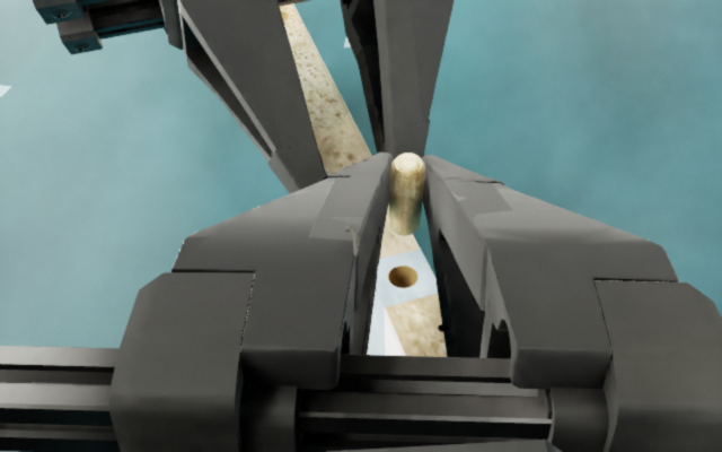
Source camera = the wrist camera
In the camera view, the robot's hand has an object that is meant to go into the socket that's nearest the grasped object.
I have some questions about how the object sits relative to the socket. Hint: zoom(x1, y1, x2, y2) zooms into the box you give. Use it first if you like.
zoom(300, 90, 520, 310)
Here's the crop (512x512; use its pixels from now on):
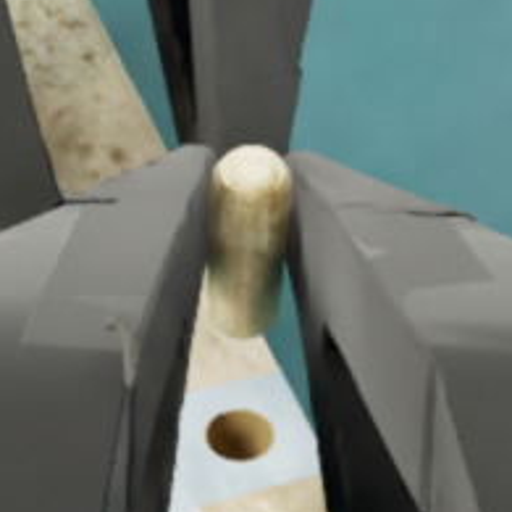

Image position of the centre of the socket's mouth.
[239, 435]

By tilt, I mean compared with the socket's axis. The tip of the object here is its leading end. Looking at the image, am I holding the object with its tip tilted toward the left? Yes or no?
Yes

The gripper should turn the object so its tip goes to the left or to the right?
So the tip goes to the right.

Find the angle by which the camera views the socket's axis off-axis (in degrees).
43 deg

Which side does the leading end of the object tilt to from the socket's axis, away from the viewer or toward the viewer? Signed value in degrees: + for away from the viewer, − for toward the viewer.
12

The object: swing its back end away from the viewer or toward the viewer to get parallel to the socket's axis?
away

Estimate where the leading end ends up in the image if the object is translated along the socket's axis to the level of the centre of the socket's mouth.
[241, 421]

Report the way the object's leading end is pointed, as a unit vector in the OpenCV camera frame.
[0.01, 0.57, 0.82]

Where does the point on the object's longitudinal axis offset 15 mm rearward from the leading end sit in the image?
[248, 231]

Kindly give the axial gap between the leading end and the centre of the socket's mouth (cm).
1.70 cm

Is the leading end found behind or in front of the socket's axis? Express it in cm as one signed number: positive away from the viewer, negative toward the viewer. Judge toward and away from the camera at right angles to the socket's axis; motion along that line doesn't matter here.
0.21

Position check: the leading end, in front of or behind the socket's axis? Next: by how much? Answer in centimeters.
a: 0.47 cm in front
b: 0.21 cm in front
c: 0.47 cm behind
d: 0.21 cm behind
d

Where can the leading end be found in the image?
[242, 315]

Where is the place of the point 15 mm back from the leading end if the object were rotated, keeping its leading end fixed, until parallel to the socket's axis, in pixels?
[243, 209]
